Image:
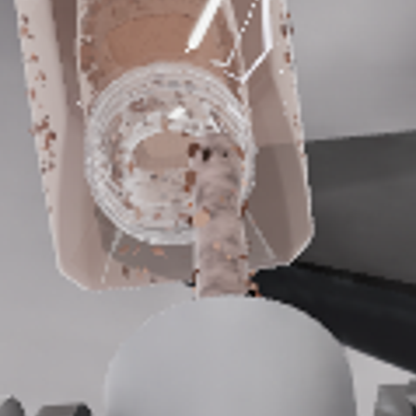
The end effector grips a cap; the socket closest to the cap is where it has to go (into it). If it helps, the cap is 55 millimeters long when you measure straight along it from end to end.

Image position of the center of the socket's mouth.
[171, 174]

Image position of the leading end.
[213, 150]

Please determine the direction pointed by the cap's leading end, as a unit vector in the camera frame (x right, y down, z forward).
[-0.03, -0.52, 0.85]

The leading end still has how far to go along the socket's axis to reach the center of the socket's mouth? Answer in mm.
3 mm

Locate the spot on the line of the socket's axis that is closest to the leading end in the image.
[171, 189]

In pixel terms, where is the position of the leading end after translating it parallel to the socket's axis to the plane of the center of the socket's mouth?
[212, 136]

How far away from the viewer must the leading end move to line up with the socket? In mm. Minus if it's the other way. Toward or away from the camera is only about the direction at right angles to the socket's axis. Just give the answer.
3

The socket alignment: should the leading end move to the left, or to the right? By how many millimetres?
3 mm left

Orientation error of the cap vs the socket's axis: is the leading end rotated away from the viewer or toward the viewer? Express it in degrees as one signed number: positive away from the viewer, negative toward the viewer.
-17

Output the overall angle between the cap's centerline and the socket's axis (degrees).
17
